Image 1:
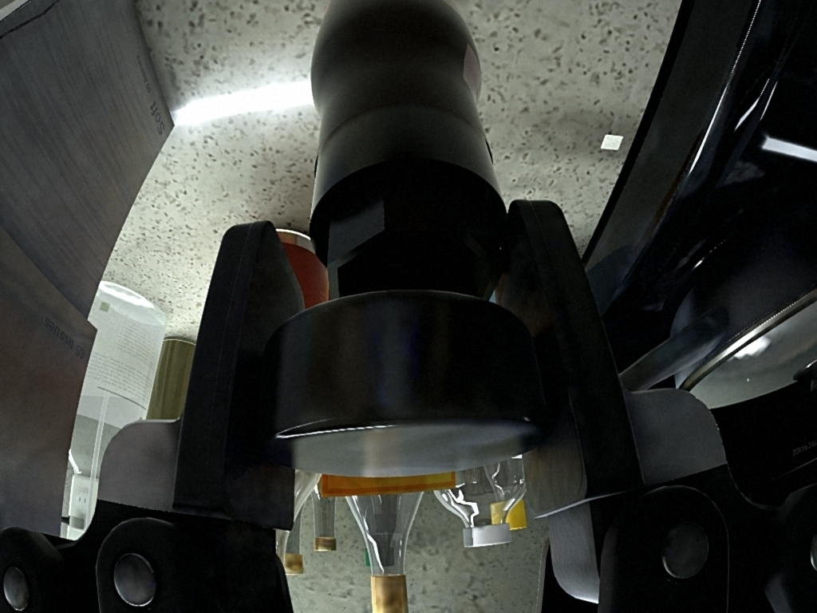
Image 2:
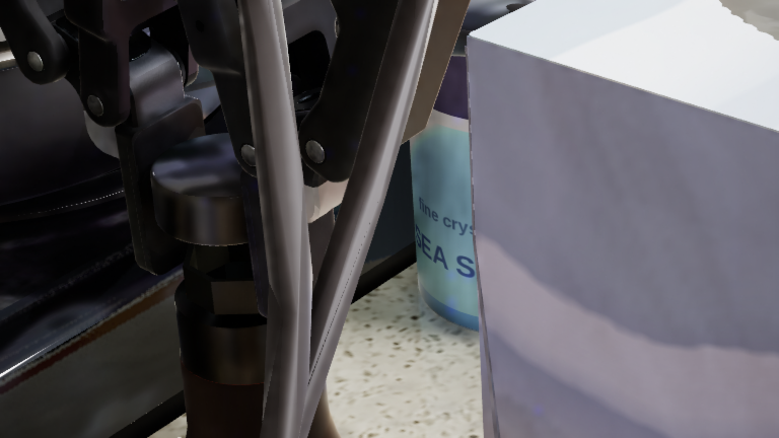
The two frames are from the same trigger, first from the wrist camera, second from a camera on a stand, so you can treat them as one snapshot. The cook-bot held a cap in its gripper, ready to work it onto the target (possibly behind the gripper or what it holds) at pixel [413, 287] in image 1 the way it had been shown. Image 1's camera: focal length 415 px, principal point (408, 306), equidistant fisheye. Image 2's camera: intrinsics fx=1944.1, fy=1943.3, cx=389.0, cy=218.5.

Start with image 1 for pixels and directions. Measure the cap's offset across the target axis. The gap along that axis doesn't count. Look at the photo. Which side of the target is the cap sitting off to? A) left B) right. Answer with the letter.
A
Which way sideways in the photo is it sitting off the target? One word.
left
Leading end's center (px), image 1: (399, 358)
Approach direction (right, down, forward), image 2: [0.06, 0.88, 0.48]
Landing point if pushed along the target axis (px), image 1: (394, 269)
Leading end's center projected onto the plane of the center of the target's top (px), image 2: (234, 265)
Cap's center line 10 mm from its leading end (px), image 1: (403, 438)
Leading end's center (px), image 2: (228, 212)
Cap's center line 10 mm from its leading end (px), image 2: (224, 172)
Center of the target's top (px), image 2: (240, 253)
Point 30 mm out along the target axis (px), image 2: (227, 135)
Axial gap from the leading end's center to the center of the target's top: 13.5 mm
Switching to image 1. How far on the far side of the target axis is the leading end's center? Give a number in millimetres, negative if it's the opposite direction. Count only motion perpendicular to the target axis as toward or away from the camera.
-4.8
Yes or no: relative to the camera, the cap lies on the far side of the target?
No
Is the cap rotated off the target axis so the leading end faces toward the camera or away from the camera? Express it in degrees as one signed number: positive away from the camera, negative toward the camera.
-1
